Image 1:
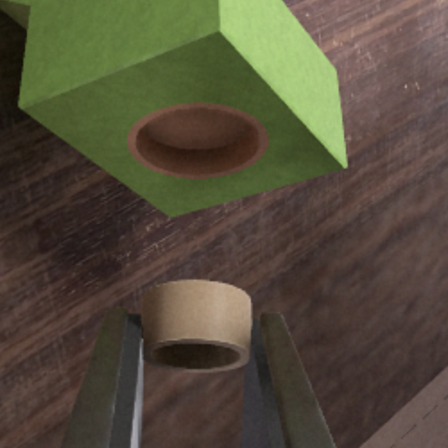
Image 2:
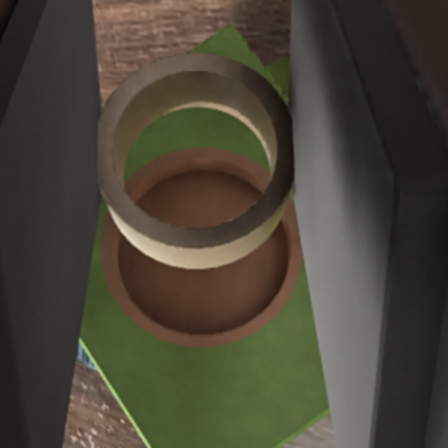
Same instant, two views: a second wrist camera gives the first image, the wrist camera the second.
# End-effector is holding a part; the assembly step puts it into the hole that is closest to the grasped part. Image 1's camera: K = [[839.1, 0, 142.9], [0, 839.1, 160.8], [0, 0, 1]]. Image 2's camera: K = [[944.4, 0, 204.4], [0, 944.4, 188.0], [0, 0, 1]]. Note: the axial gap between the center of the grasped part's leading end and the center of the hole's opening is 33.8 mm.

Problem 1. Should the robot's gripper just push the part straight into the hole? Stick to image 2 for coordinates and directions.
Yes. It's lined up and straight, so slide it straight in.
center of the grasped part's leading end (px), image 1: (196, 299)
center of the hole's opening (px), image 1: (197, 143)
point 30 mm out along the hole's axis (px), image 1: (198, 277)
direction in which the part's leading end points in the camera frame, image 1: [0.04, -0.87, 0.49]
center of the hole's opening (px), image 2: (201, 244)
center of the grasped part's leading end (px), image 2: (197, 177)
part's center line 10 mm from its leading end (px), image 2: (195, 150)
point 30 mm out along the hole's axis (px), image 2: (194, 199)
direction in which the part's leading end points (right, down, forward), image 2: [0.01, 0.26, 0.97]
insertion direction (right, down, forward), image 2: [0.02, 0.23, 0.97]
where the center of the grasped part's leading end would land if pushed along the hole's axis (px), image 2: (204, 233)
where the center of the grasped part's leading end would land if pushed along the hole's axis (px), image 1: (195, 147)
